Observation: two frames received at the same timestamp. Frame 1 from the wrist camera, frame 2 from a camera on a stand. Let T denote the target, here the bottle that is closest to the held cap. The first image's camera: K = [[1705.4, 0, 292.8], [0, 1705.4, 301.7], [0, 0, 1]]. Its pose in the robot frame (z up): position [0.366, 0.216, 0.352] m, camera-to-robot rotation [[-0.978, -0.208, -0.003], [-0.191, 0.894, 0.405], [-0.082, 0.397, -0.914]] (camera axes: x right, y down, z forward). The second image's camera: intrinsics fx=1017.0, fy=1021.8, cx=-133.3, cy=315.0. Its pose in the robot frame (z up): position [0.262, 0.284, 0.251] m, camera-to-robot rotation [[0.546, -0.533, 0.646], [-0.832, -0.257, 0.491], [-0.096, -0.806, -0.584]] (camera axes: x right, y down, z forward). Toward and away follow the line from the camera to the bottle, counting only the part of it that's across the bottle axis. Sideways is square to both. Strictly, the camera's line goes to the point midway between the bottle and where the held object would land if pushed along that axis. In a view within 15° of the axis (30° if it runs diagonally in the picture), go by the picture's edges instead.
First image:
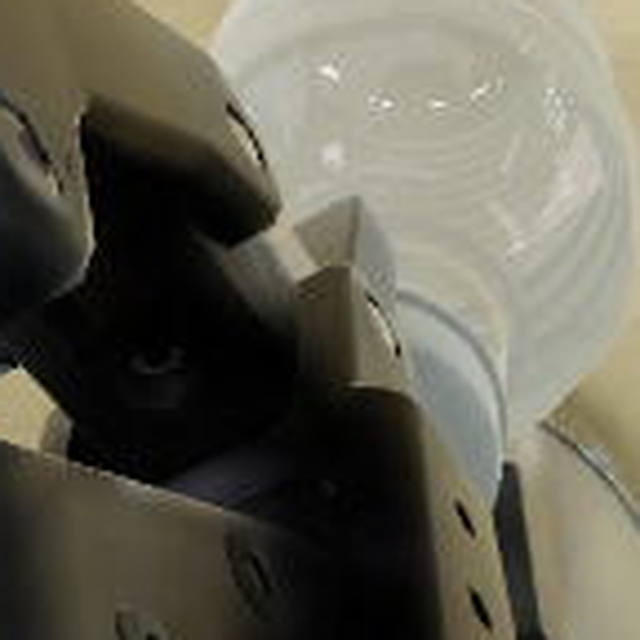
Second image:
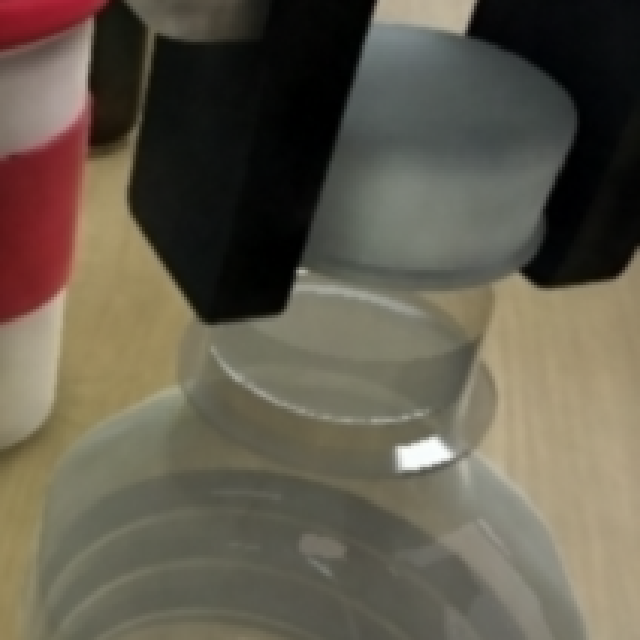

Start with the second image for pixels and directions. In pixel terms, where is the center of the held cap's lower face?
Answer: (365, 199)
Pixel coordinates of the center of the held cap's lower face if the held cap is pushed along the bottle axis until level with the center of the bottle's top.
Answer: (337, 327)
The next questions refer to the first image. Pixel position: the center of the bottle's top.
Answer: (387, 358)
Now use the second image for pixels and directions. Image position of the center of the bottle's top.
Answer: (336, 339)
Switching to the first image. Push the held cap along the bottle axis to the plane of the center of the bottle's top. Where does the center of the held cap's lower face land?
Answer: (366, 356)
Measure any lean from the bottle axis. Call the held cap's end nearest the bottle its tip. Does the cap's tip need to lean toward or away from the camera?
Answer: It needs to lean toward the camera.
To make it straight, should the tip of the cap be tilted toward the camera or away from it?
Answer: The tip should be tilted 5° toward the camera.
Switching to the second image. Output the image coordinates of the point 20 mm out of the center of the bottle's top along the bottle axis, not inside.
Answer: (374, 164)
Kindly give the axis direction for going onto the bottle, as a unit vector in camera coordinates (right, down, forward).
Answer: [0.10, 0.81, 0.58]
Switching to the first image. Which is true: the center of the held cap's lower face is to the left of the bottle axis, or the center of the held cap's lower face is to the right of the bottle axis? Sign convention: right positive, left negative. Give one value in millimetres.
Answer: -2
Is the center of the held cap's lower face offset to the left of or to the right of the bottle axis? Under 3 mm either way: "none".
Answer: none
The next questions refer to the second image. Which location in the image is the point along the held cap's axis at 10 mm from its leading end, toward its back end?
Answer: (397, 103)
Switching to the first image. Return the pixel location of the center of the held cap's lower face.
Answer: (360, 420)
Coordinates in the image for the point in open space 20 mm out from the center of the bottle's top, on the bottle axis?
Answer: (380, 445)
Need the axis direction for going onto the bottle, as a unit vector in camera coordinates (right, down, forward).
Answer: [0.08, -0.40, 0.91]
